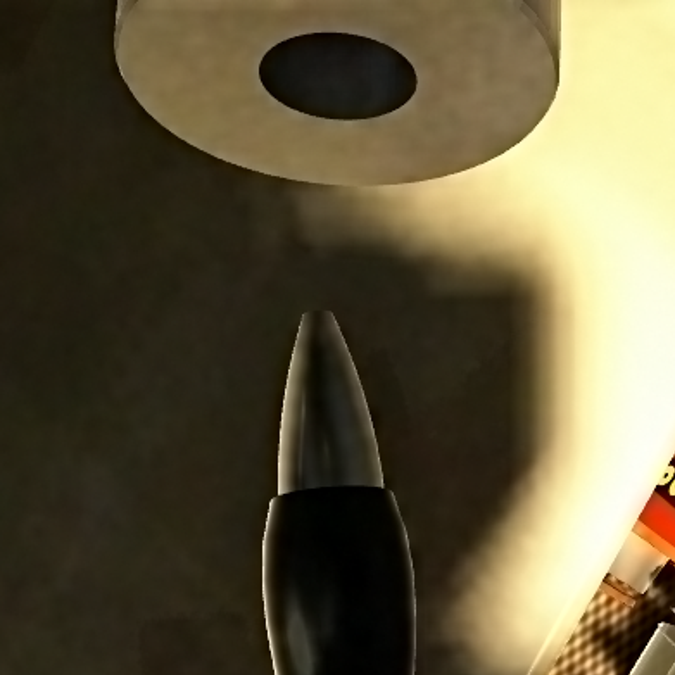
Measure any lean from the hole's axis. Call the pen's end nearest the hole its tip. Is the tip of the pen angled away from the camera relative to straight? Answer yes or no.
no
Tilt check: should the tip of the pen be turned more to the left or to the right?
right
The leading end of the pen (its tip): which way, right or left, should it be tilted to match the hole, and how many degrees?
Right, 7°
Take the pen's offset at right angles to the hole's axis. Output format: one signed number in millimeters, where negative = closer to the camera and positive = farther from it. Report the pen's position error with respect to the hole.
6.2
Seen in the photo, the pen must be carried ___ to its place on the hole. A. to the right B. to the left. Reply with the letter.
A
